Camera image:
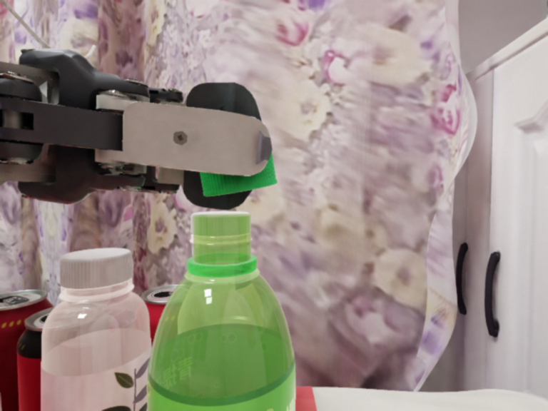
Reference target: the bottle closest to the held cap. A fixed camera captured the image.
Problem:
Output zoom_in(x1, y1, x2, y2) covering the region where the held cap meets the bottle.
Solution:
zoom_in(120, 110, 320, 310)
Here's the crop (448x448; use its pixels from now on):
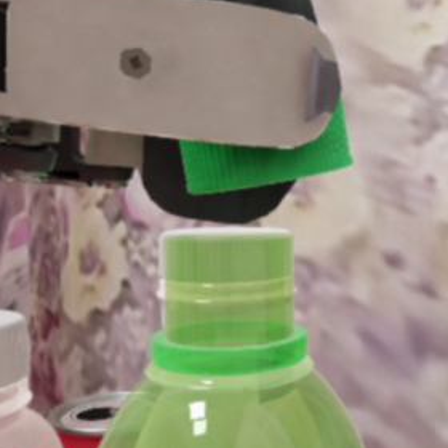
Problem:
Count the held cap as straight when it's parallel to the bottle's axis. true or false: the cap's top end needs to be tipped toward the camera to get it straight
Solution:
false
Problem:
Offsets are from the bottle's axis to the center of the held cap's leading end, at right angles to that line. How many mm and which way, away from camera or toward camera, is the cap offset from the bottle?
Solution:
6.4 mm toward the camera.
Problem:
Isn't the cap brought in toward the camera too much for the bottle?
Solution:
Yes
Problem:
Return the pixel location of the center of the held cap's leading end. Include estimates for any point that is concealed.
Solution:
[272, 179]
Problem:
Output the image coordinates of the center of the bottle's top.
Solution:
[230, 332]
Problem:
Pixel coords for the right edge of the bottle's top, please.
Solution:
[308, 330]
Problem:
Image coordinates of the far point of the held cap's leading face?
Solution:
[269, 175]
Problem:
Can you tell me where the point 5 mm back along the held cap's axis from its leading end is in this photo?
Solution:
[267, 152]
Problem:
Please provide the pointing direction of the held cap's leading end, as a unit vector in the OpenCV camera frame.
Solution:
[0.17, 0.98, 0.12]
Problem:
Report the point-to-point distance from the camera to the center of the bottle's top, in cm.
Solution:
14.5 cm
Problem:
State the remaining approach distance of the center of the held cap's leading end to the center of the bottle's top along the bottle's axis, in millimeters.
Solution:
30.4 mm
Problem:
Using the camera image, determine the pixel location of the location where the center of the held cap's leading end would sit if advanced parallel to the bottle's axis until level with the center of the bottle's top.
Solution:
[273, 338]
